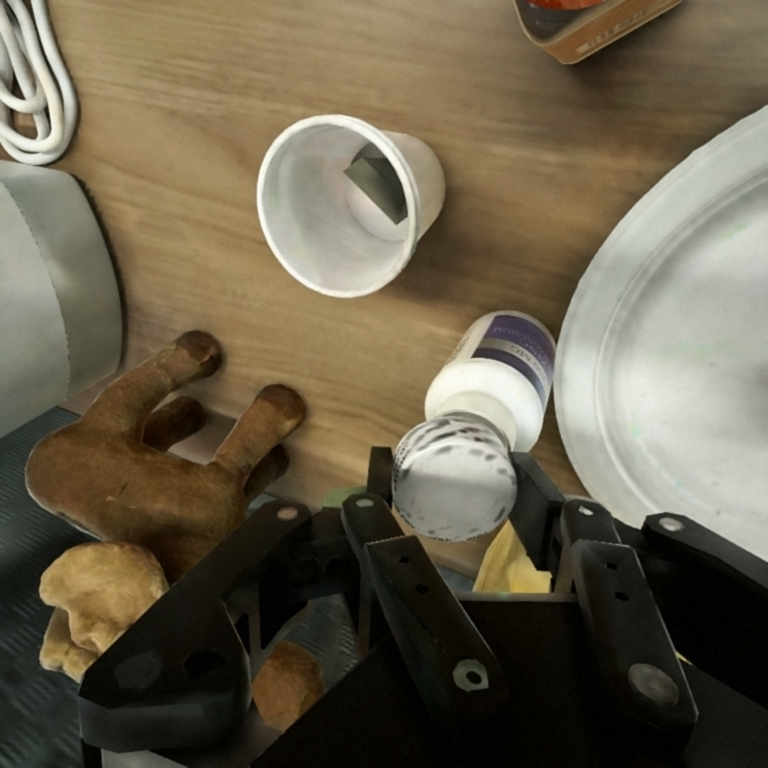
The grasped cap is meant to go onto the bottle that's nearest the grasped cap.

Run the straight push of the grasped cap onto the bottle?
Not yet. Swing the grasped cap's rear end 20 deg to the left and 12 deg further from the camera, pivoting on its leading end. Shift the grasped cap 3.2 mm to the right and 1.6 mm nearer to the camera. Then push it straight on.

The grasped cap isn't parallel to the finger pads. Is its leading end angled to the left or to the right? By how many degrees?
right, 1 deg
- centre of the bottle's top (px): [467, 446]
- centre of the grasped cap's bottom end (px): [448, 463]
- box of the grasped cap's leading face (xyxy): [392, 414, 505, 509]
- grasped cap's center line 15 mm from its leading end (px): [454, 490]
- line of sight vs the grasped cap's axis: 34 deg
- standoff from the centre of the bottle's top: 11.3 mm
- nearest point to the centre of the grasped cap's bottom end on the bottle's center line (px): [458, 464]
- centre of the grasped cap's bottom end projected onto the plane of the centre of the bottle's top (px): [457, 445]
